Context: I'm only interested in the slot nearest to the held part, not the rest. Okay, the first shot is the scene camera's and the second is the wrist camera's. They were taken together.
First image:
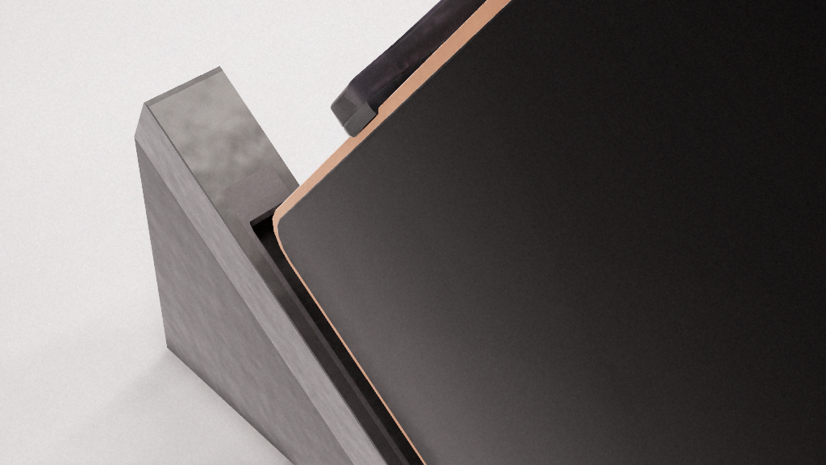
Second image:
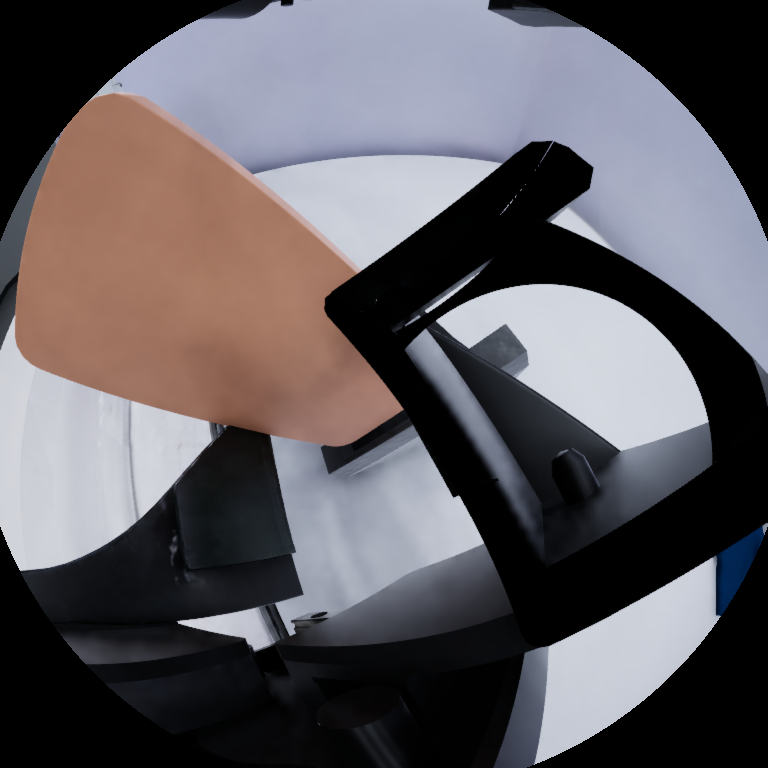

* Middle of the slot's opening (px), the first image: (366, 357)
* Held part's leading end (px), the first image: (379, 362)
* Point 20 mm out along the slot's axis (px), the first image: (400, 345)
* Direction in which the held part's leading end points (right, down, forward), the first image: [-0.41, 0.24, 0.88]
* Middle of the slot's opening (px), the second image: (403, 410)
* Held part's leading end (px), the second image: (393, 407)
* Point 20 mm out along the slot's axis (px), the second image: (385, 402)
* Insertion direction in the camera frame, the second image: [0.50, 0.29, 0.81]
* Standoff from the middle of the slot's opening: 8 mm
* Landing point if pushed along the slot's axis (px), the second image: (400, 410)
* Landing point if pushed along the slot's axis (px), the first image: (366, 366)
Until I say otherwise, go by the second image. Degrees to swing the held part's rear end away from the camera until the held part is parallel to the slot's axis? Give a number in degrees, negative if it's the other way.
0
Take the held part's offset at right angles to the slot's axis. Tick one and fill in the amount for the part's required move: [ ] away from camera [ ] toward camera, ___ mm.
Toward camera, 2 mm
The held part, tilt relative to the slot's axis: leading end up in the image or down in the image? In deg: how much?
1° up
